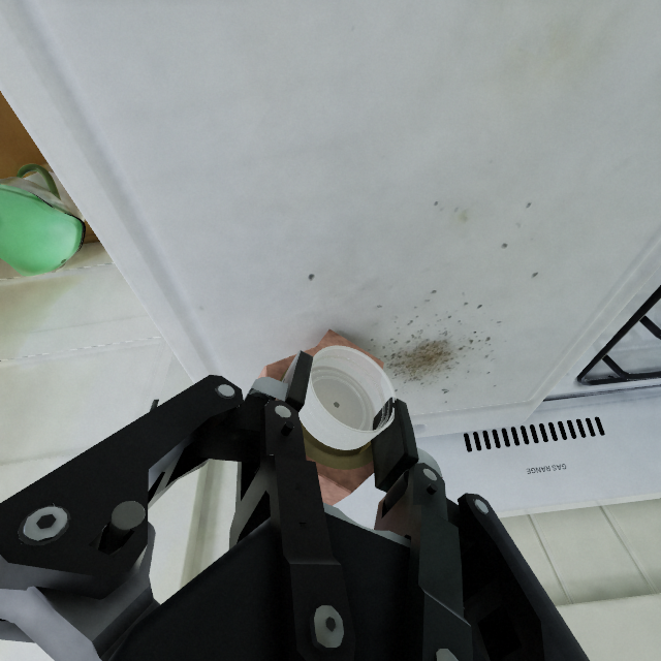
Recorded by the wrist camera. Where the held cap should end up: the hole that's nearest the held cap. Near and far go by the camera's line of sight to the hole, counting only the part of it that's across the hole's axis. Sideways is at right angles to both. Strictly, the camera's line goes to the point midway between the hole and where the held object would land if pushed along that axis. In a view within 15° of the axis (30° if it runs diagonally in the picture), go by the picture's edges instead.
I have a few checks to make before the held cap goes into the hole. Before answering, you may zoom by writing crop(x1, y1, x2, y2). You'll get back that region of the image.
crop(230, 340, 420, 530)
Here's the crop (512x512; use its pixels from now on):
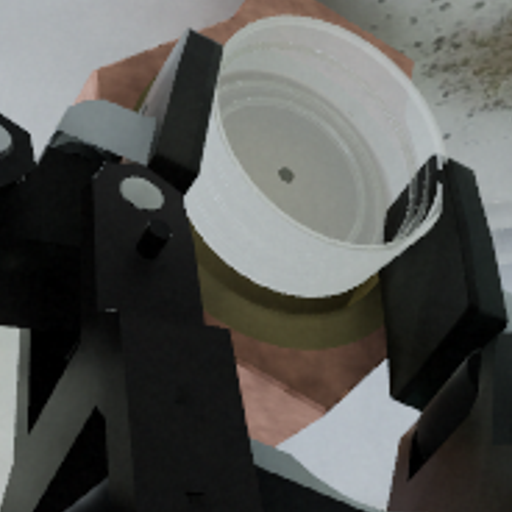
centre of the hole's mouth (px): [280, 181]
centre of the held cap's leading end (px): [284, 177]
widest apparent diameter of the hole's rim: 273 px
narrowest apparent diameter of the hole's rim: 207 px
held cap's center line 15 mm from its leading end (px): [325, 133]
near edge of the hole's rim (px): [200, 265]
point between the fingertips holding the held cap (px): [301, 136]
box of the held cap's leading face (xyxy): [168, 73, 389, 299]
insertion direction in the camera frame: [-0.44, 0.63, 0.64]
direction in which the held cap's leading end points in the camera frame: [-0.45, 0.63, 0.63]
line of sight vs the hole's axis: 41°
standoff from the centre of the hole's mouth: 4.0 mm
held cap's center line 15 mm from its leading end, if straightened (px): [325, 133]
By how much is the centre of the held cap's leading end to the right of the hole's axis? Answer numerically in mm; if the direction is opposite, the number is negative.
0.0
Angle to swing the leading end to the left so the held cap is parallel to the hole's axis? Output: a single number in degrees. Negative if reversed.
0
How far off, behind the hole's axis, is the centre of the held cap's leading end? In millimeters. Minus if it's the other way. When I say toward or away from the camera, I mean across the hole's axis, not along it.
-2.3
